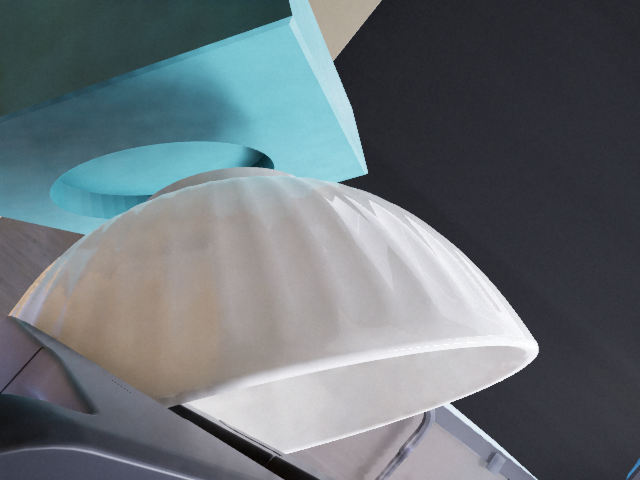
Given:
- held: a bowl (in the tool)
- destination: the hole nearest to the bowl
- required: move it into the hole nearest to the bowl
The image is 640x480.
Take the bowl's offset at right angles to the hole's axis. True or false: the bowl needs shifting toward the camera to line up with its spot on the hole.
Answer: False
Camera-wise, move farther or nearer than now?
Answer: Farther
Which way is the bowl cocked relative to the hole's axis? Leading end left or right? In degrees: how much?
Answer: right, 1 degree
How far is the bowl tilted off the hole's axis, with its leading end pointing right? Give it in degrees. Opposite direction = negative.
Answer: 1
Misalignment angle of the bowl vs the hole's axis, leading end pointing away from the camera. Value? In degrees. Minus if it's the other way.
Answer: 15
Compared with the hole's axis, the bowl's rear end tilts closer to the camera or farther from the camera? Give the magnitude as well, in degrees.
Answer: closer, 15 degrees
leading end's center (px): (227, 220)
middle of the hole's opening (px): (169, 186)
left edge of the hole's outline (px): (55, 203)
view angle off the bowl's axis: 61 degrees
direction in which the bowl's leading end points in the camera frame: [-0.24, -0.87, 0.42]
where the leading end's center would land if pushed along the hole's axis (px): (213, 146)
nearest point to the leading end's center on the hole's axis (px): (180, 251)
